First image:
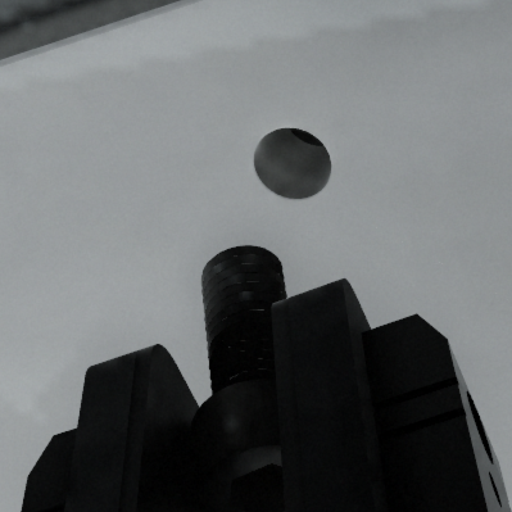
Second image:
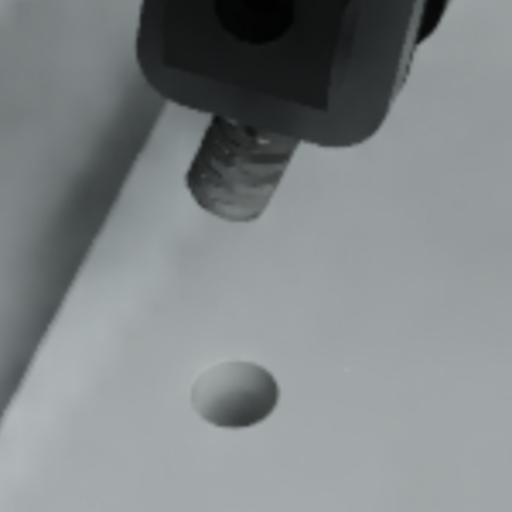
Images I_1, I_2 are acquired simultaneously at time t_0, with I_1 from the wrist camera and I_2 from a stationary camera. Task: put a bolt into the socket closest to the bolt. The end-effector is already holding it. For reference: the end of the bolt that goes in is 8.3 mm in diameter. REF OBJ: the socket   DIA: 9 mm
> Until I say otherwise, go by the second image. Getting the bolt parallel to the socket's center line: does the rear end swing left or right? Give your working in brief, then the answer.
Leading end at (224, 194)
10 mm back along its center line: (264, 112)
If it were straight, that would be at (222, 117)
The difference has a component of 41.9 px right
At about 11.1 px/mm, that's 41.9 / 11.1 = 3.8 mm
Its rear end leans asin(3.8 / 10) = 22° that way, so its leading end points left
So: left
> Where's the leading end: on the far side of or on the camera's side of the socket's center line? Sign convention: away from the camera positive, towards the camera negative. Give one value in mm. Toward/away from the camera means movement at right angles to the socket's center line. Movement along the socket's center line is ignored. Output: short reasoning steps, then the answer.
The second image: leading end at (224, 194), socket at (234, 392)
The first image: leading end at (241, 273), socket at (292, 164)
Let g be the gap along the axis, d the offset away from the second image's camera, and s the offset to the right in the second image
s ≈ -0.5 mm
In the second image it looks 19.0 mm out along the axis: 0.62 g + 0.79 d = 19.0
In the first image it looks 12.0 mm out along the axis: 0.51 g - 0.79 d + 0.34 s = 12.0
Solving: g = 27.6 mm, d = 2.4 mm
So: 2.4
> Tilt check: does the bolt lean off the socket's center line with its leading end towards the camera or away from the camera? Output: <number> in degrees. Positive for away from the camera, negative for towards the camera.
-7
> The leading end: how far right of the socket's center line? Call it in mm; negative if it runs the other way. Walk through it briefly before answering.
Leading end at (224, 194), socket at (234, 392)
Gap along the axis ≈ 27.5 mm
Pushed straight in, it lands at (229, 374)
Its miss has a component of 4.4 px left
Scale that way ≈ 9.55 px/mm
Offset = 4.4 / 9.55 = 0.5 mm
So: -0.5
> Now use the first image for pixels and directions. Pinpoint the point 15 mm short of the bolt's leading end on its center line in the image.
(254, 382)
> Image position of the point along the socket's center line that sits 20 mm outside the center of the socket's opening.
(246, 251)
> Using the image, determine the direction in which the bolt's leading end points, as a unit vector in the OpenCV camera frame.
[-0.01, -0.72, 0.69]
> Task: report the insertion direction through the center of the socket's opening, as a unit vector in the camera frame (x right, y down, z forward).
[0.35, -0.55, 0.76]
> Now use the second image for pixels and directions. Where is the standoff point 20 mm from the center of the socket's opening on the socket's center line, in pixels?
(231, 266)
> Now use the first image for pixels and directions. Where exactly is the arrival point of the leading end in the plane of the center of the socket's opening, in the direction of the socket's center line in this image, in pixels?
(305, 149)
